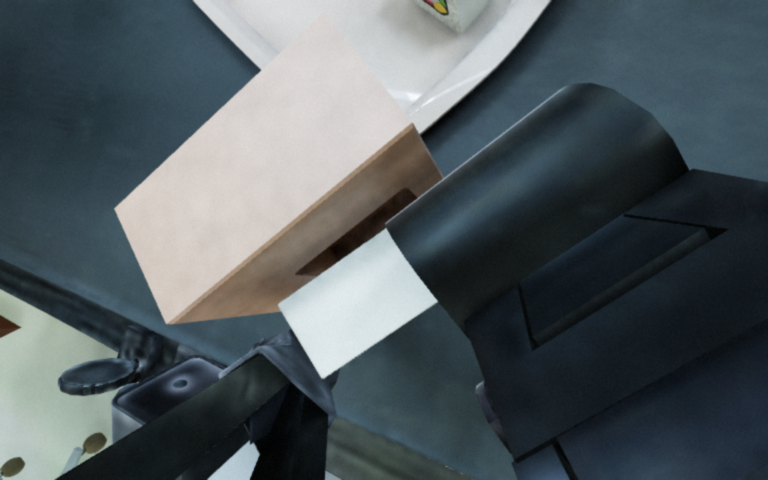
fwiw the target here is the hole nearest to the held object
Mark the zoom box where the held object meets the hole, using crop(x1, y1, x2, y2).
crop(120, 50, 530, 460)
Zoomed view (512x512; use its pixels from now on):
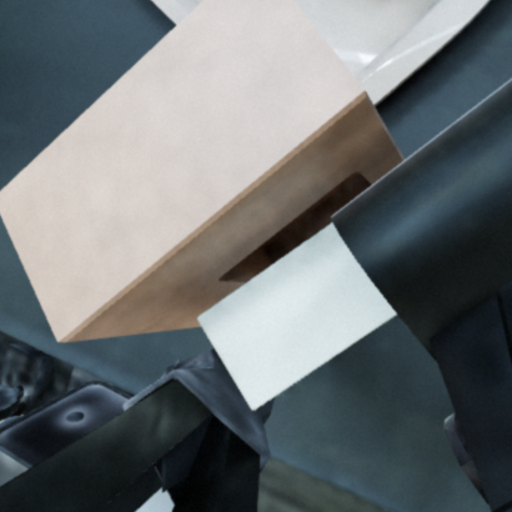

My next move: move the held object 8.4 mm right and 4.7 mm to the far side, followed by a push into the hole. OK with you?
Not yet. Swing the held object's tail end 7° to the near side, pivoting on its leading end. Turn it 6° counterclockwise, as seen from its tail end. Then make that move, and guide it straight in.

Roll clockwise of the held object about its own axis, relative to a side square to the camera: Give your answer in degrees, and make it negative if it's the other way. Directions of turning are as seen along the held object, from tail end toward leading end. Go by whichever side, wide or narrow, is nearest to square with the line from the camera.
-11
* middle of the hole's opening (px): (315, 237)
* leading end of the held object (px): (291, 266)
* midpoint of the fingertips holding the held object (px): (317, 292)
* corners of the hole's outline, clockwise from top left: (215, 280), (357, 169), (392, 204), (286, 284)
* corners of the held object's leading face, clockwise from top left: (192, 317), (347, 209), (364, 228), (253, 305)
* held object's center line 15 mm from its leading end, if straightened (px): (326, 320)
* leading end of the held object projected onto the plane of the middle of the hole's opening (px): (282, 252)
